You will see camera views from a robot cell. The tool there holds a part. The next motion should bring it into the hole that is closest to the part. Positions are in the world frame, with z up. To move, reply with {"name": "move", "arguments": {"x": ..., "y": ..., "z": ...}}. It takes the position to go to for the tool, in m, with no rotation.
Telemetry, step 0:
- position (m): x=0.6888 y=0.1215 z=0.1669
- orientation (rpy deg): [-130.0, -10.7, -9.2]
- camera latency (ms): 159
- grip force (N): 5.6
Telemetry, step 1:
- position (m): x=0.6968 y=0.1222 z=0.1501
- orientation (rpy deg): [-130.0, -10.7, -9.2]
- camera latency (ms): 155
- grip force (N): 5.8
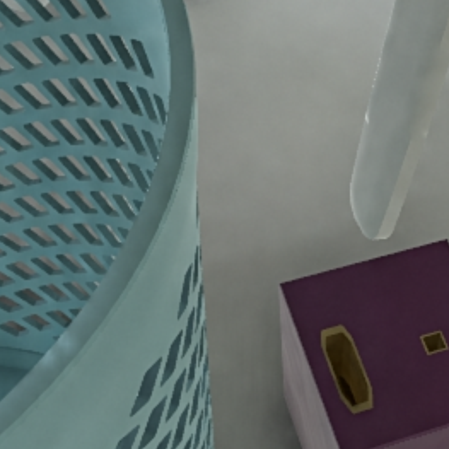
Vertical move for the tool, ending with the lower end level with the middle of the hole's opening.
{"name": "move", "arguments": {"x": 0.6968, "y": 0.1222, "z": 0.1150}}
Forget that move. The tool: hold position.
{"name": "move", "arguments": {"x": 0.6968, "y": 0.1222, "z": 0.1501}}
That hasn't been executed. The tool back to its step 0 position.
{"name": "move", "arguments": {"x": 0.6888, "y": 0.1215, "z": 0.1669}}
